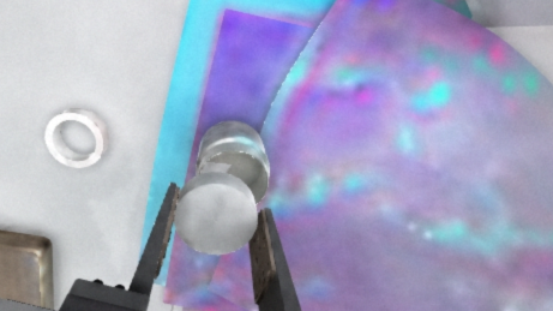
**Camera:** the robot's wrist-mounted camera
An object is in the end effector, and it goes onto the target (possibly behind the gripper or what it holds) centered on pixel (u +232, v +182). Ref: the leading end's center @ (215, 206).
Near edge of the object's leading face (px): (215, 170)
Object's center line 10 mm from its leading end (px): (215, 215)
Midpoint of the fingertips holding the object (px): (215, 213)
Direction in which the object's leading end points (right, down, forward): [0.03, -0.32, 0.95]
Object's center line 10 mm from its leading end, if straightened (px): (215, 215)
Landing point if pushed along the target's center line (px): (215, 200)

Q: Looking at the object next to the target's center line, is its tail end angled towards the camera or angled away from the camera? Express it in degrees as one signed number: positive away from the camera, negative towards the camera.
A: 1

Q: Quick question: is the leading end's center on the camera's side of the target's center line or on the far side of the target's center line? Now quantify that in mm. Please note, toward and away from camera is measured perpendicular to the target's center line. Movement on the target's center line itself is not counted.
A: 13 mm to the far side
